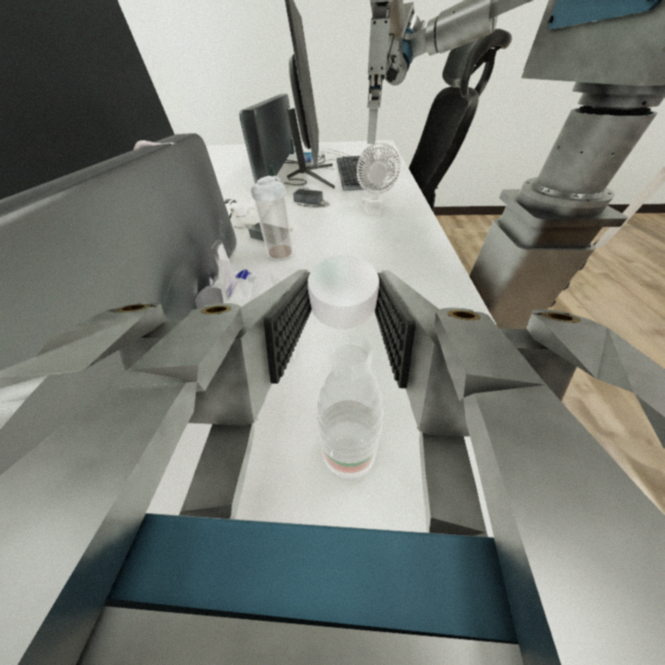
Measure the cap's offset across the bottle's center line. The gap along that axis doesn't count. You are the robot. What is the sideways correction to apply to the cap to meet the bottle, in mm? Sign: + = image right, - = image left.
+4.6 mm
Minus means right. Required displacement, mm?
-4.6 mm
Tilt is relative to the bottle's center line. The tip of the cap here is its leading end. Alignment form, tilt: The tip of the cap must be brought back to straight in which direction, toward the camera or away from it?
The tip must be brought back 11° toward the camera.
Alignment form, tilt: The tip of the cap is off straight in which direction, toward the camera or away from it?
The tip is off straight by 11° away from the camera.
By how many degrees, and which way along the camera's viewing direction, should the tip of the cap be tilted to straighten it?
11° toward the camera
